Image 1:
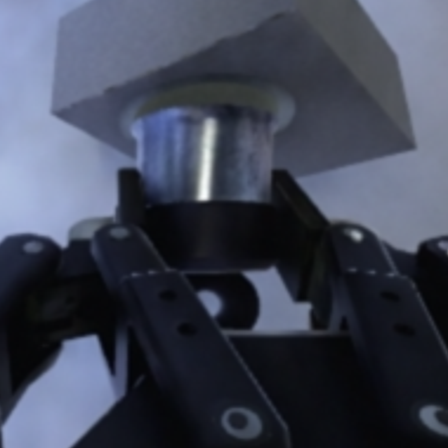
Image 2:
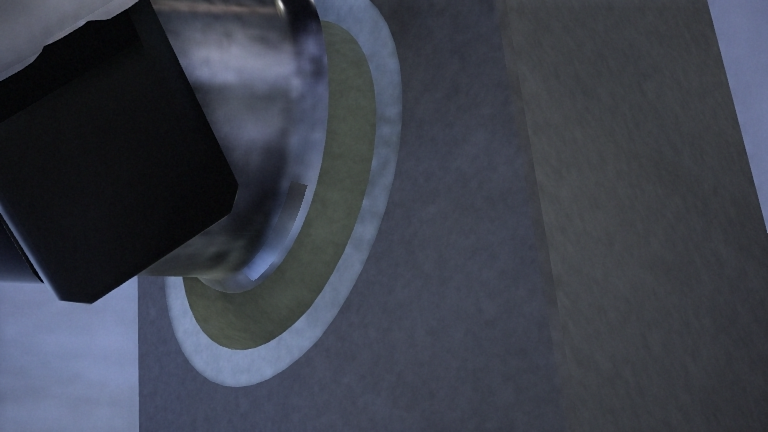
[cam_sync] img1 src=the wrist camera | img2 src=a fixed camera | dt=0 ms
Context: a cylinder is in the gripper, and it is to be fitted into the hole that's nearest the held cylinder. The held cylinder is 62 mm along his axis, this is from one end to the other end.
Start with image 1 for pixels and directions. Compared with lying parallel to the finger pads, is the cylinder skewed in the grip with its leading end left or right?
right
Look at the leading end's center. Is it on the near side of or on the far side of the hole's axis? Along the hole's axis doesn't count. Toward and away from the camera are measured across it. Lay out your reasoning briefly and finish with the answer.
Image 1: leading end at (203, 126), hole at (204, 120)
Image 2: leading end at (242, 124), hole at (268, 182)
Let g be the gap along the axis, d the offset away from image 1's camera, and s the offset to the right in image 1
s ≈ -0.3 mm
In image 1 it looks 1.8 mm out along the axis: 0.88 g + 0.48 d = 1.8
In image 2 it looks -6.1 mm across the axis (down is positive): 1.0 d - 0.04 s = -6.1
Solving: g = 5.4 mm, d = -6.1 mm
=> near side
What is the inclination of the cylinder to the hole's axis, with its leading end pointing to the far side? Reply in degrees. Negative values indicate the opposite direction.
-11
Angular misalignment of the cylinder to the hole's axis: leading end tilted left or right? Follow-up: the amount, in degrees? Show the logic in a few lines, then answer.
Leading end at (203, 126)
30 mm back along its center line: (205, 229)
If it were straight, that would be at (207, 224)
The difference has a component of 2.8 px left
At about 3.7 px/mm, that's 2.8 / 3.7 = 0.8 mm
Its rear end leans asin(0.8 / 30) = 2° that way, so its leading end points right
=> 2 degrees right
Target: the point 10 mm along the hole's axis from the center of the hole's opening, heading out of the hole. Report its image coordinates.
(205, 149)
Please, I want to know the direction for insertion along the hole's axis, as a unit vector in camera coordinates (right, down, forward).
[0.04, -0.90, 0.43]
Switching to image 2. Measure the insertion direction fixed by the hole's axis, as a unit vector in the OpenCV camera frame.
[0.79, 0.21, 0.58]
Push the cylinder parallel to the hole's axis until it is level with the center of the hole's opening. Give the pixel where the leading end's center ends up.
(278, 135)
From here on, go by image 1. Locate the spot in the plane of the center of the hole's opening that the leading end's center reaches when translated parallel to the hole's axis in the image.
(203, 110)
